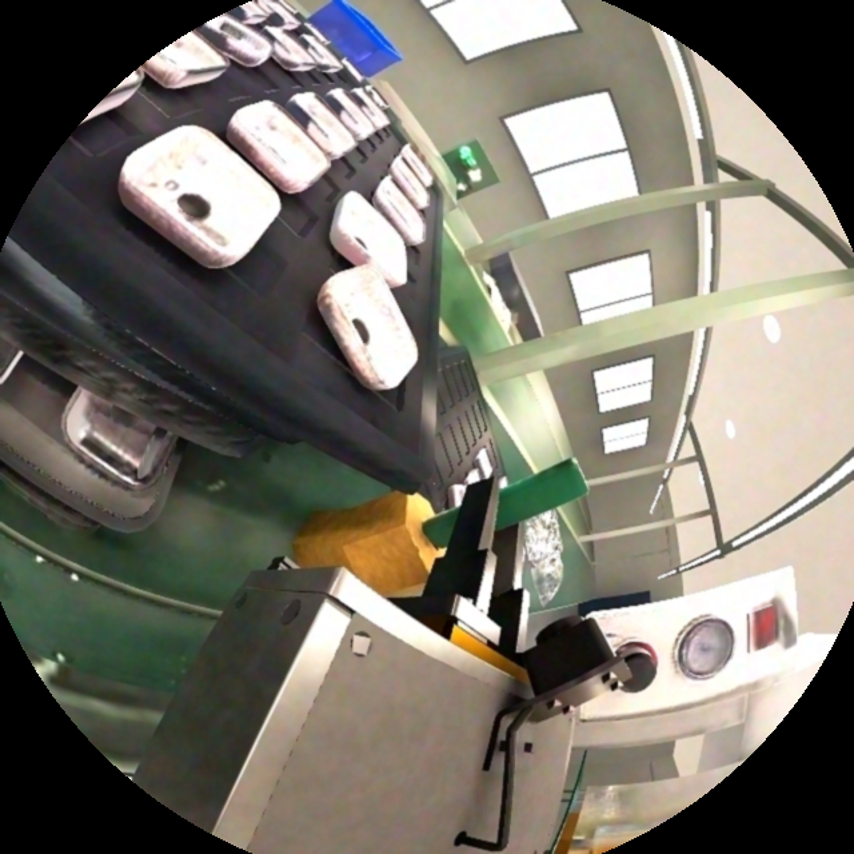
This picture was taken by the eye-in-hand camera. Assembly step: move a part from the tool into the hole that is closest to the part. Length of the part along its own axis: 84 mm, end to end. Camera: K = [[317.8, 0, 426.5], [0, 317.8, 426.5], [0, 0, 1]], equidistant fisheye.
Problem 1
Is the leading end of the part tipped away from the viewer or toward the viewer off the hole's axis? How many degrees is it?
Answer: Away, 14°
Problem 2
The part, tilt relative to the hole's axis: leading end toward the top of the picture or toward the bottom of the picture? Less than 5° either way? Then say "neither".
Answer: neither
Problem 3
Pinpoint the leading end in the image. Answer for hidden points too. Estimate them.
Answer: [431, 534]
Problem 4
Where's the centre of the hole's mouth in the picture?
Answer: [430, 536]
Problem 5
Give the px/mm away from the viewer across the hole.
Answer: 0.5
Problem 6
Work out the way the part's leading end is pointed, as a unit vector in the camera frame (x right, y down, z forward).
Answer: [-0.81, 0.43, 0.40]
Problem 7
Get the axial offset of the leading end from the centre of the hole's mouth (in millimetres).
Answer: 4.0 mm
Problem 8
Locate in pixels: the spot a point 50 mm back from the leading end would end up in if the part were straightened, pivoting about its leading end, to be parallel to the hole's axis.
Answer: [519, 499]
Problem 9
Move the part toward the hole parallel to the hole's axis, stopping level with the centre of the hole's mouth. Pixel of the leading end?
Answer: [424, 537]
